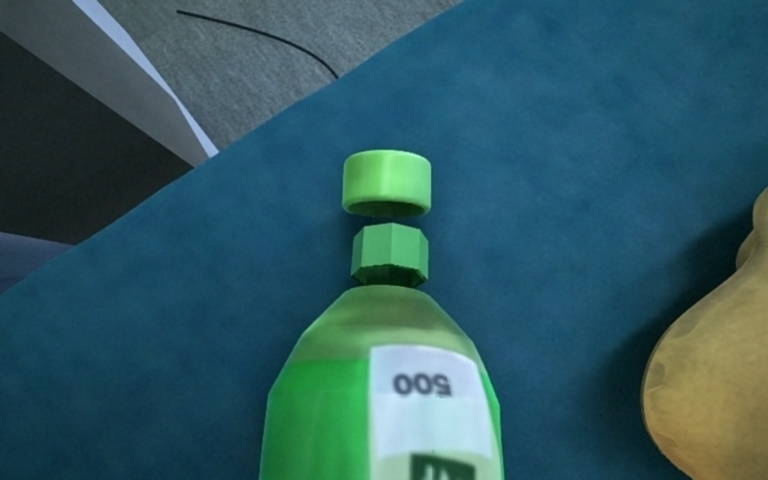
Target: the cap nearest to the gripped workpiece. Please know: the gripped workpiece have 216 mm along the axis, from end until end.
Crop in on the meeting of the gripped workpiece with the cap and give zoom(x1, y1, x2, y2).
zoom(260, 150, 590, 480)
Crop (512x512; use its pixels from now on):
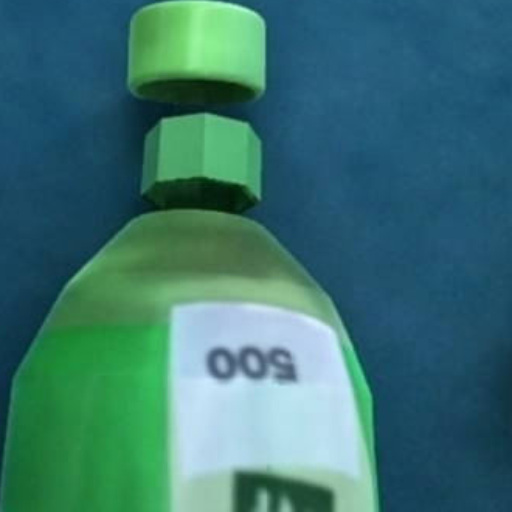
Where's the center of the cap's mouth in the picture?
[196, 92]
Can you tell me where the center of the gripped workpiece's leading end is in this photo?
[203, 138]
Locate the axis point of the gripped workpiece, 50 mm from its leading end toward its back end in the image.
[191, 373]
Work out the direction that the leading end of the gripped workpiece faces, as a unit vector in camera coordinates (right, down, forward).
[0.05, -0.91, 0.42]
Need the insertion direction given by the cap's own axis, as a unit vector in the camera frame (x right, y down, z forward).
[0.04, -0.99, 0.15]
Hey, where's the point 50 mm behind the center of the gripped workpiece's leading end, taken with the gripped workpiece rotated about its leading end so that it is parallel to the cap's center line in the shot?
[195, 370]
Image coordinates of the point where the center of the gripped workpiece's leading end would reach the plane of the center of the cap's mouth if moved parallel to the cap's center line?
[204, 93]
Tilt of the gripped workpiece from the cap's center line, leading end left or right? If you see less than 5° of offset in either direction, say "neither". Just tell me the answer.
neither
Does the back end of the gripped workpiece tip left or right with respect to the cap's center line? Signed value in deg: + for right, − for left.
-1
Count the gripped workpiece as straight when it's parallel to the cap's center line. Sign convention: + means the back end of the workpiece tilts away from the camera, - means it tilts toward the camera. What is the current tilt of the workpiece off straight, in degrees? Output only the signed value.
-16
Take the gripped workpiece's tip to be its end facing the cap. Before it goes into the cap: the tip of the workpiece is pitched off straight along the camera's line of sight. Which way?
Away from the lens
